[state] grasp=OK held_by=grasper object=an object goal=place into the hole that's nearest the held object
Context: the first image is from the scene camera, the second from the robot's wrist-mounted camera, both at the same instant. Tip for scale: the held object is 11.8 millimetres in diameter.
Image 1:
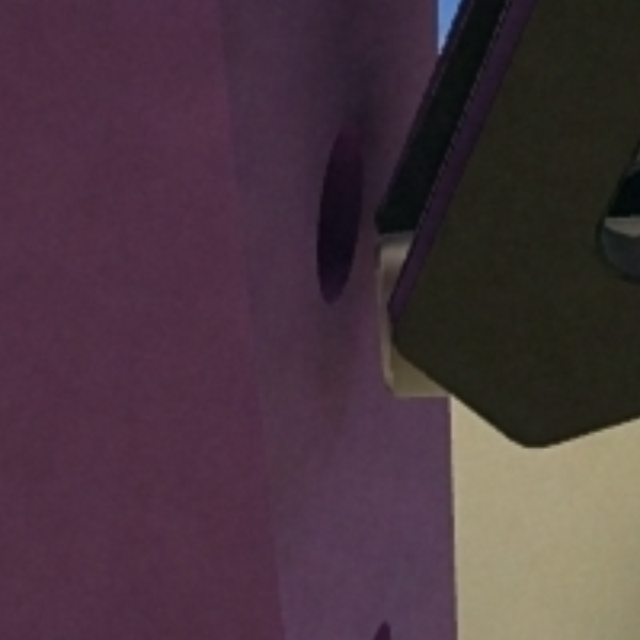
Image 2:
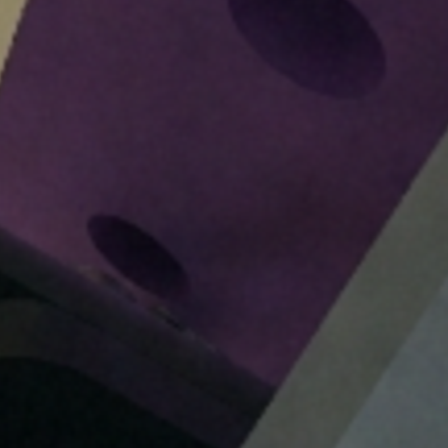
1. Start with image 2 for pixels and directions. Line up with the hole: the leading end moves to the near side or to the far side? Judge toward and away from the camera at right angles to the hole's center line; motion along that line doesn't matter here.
Near side
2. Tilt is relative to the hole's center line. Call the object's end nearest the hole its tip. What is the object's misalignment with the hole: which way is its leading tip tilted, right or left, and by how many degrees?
Left, 14 degrees
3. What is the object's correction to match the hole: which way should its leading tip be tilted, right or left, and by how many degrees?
Right, 14 degrees
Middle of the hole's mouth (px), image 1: (341, 212)
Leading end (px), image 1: (381, 316)
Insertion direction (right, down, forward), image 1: [-0.91, -0.10, 0.40]
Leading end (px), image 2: (91, 288)
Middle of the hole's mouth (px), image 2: (138, 258)
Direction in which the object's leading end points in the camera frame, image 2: [0.36, -0.75, 0.56]
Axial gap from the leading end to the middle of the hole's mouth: 0.31 cm
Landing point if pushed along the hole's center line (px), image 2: (108, 267)
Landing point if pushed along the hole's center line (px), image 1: (339, 310)
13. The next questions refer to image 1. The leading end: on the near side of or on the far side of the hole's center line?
Far side
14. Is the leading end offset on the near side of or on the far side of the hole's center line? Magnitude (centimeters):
Far side, 0.32 cm
